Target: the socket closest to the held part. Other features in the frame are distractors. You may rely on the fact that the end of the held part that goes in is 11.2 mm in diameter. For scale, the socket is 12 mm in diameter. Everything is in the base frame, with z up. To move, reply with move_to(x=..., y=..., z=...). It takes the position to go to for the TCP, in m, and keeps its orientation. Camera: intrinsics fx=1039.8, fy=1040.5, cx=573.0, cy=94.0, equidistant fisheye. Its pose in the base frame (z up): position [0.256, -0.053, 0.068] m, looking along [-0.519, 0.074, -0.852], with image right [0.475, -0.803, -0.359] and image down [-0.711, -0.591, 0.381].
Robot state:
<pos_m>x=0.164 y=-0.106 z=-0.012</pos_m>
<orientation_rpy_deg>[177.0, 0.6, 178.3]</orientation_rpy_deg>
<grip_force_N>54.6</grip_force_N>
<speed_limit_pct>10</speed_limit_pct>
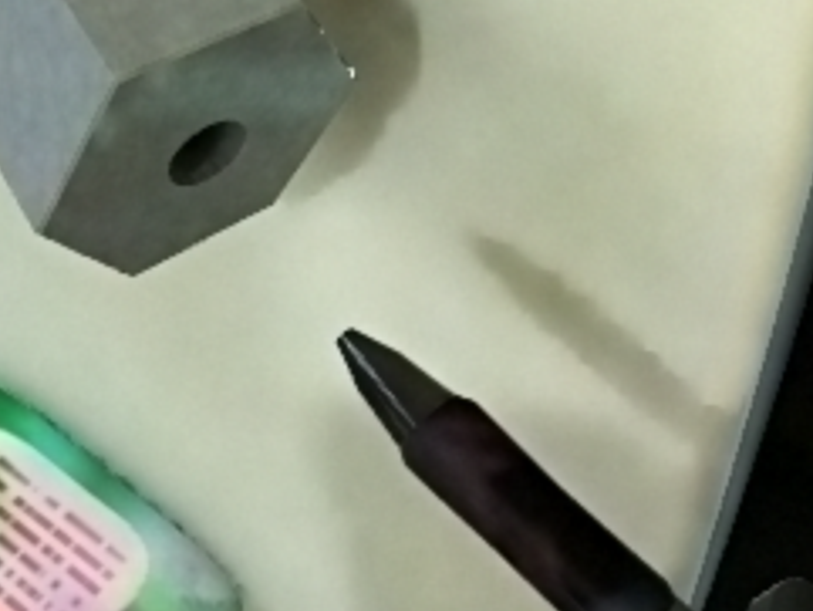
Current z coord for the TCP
-0.012

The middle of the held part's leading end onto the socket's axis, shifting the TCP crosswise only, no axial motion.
move_to(x=0.164, y=-0.106, z=-0.012)
